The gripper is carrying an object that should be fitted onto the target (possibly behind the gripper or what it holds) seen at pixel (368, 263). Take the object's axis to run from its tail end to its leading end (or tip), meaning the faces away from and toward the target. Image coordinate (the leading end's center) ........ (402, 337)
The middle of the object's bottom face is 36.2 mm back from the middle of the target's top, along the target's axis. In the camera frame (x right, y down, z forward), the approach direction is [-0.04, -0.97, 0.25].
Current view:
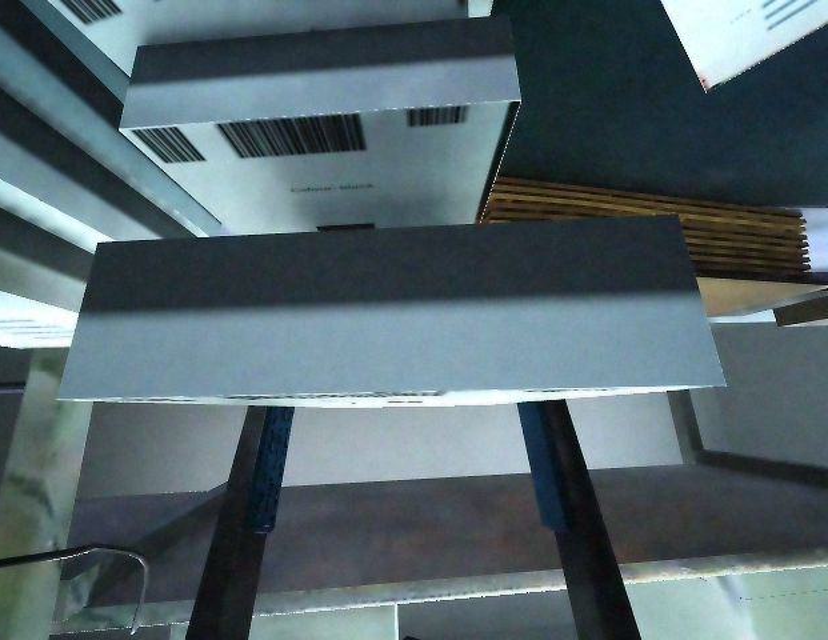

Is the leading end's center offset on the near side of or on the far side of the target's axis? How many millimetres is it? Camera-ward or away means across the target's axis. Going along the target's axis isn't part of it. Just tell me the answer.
13 mm to the near side

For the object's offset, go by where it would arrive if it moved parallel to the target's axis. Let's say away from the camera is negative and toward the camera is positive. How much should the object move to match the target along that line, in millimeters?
-13 mm

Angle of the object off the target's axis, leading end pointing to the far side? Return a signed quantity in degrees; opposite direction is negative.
1

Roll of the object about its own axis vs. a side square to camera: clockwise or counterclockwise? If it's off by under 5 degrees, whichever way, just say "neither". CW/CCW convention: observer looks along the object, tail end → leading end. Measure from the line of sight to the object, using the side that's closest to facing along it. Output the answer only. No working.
neither

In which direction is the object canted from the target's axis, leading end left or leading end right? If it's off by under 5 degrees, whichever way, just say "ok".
ok

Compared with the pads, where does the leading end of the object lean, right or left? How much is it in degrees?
1 degree right
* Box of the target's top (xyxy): [113, 97, 524, 314]
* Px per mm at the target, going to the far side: 1.0
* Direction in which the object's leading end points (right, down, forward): [-0.02, -0.96, 0.27]
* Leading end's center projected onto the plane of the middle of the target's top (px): (399, 249)
